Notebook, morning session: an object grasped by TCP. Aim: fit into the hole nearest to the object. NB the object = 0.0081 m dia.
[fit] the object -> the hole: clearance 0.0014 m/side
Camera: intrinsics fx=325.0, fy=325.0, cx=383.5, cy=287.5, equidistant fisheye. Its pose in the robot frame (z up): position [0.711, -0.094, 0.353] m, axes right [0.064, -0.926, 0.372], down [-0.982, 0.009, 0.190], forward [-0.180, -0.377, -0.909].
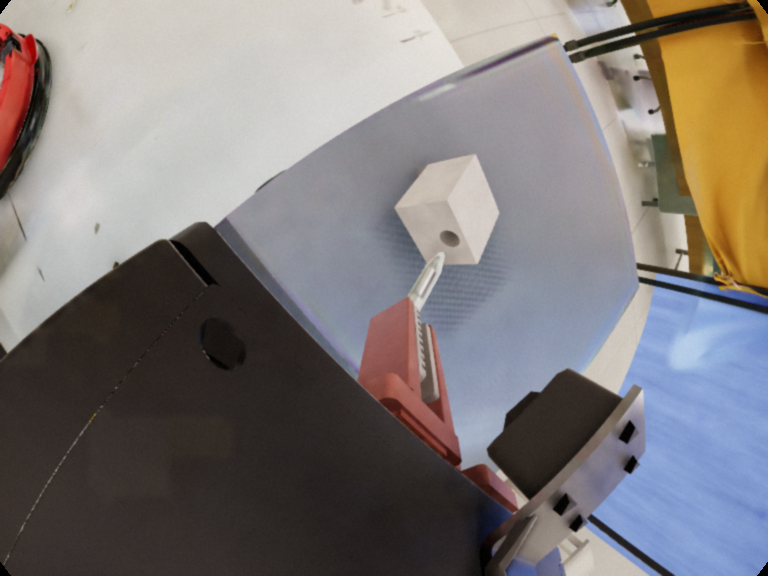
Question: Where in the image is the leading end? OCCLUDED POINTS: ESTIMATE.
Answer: (442, 252)
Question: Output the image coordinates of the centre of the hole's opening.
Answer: (449, 238)
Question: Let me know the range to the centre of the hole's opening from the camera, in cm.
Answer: 16.7 cm
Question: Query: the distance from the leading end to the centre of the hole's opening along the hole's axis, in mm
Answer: 5.6 mm
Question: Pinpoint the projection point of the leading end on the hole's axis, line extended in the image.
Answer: (445, 246)
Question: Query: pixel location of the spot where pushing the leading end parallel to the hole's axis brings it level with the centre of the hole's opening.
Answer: (446, 245)
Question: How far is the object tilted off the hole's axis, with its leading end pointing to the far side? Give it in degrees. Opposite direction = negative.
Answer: +6
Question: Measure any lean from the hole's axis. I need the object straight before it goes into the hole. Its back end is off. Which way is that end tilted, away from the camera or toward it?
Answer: Toward the camera.
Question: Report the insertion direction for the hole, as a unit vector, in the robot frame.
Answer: [0.66, -0.63, -0.40]
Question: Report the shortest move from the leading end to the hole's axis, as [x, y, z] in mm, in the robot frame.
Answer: [3.6, 1.2, 4.1]
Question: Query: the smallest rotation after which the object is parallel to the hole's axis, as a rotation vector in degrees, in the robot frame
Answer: [-2, -5, 4]
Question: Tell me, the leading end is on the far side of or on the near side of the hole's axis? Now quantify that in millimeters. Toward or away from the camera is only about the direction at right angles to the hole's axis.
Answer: far side, 5.6 mm
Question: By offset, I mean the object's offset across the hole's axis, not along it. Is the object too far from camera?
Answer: Yes
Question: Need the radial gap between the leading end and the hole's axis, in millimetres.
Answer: 5.6 mm
